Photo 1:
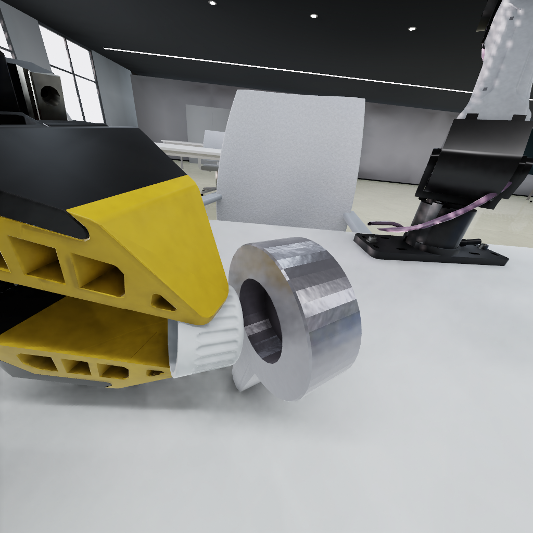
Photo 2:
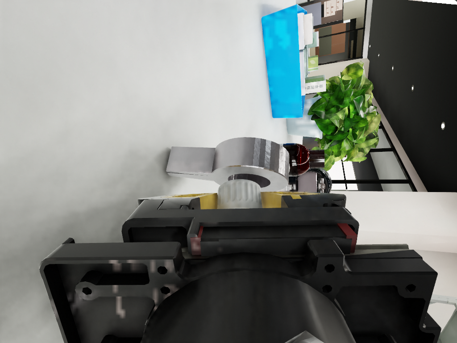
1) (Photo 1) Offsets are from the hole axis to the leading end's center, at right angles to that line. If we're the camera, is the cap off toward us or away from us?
away from us
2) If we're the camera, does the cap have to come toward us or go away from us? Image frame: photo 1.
toward us
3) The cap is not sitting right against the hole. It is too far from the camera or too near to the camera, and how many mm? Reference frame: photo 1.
Too far from the camera, by 8 mm.
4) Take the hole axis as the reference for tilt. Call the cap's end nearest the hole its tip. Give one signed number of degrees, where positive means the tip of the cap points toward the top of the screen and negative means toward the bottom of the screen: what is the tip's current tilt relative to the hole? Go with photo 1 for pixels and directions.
-11
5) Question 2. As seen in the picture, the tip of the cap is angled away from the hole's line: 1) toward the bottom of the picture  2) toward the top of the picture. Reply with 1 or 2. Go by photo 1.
1
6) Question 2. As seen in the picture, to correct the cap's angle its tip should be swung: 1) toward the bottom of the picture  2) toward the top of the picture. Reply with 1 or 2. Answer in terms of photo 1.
2
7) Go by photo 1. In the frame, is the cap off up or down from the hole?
up
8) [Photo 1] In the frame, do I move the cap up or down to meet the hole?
down
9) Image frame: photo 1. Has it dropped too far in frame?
No
